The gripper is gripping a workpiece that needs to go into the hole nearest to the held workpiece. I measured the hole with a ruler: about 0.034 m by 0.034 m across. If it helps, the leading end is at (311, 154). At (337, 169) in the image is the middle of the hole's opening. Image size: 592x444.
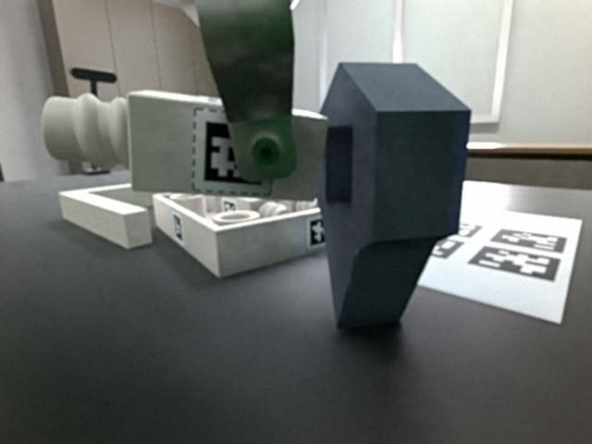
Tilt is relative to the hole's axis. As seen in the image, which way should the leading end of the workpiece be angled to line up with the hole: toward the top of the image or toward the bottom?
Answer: top
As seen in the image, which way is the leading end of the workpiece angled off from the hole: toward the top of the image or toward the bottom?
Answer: bottom
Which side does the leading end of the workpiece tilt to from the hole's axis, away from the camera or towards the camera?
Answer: Away
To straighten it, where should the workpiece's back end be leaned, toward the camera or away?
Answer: It should be leaned away from the camera.
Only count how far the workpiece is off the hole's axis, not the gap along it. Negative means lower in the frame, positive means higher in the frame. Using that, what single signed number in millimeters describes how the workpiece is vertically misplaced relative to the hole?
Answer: +6 mm
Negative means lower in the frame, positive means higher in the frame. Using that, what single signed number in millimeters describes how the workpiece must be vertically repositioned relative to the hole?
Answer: -6 mm
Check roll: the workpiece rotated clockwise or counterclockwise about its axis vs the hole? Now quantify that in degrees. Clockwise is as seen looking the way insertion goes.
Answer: Clockwise, 8°
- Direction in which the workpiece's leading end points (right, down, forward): [0.97, 0.05, 0.25]
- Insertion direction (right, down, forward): [0.98, -0.07, 0.19]
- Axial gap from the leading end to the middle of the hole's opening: 11 mm
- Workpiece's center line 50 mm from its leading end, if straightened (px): (178, 159)
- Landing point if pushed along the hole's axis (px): (337, 153)
